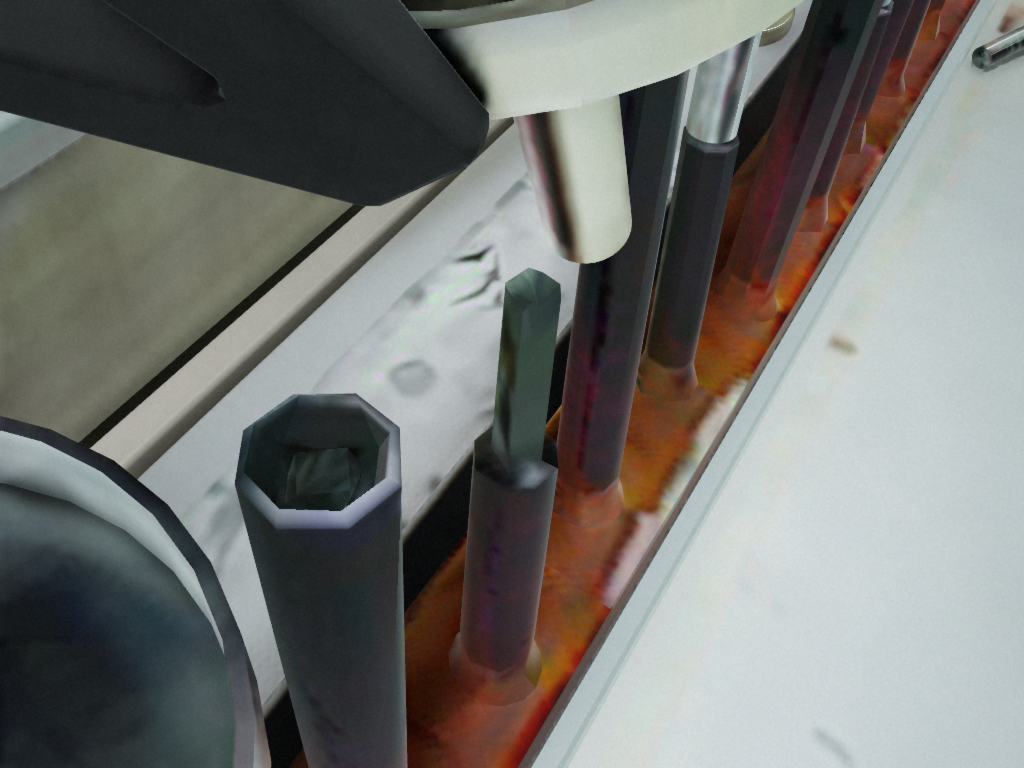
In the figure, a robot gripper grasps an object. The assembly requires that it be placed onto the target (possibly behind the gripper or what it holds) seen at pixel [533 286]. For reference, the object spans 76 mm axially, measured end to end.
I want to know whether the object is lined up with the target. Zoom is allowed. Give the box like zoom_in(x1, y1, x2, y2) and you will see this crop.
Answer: zoom_in(340, 20, 750, 430)
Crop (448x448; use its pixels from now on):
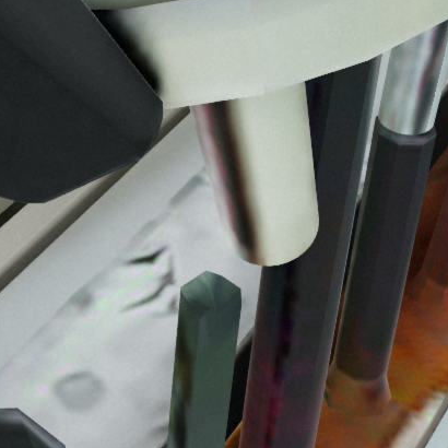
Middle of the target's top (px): (211, 291)
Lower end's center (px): (270, 223)
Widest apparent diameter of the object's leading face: 97 px
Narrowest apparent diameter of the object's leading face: 83 px
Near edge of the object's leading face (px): (268, 266)
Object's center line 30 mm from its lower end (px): (242, 71)
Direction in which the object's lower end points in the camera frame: [0.17, 0.37, 0.91]
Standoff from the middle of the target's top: 12.7 mm
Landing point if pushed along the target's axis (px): (259, 294)
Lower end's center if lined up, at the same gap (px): (218, 220)
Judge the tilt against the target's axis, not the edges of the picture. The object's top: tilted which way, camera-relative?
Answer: Toward the camera.
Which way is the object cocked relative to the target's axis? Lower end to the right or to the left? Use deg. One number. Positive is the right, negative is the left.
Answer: 10
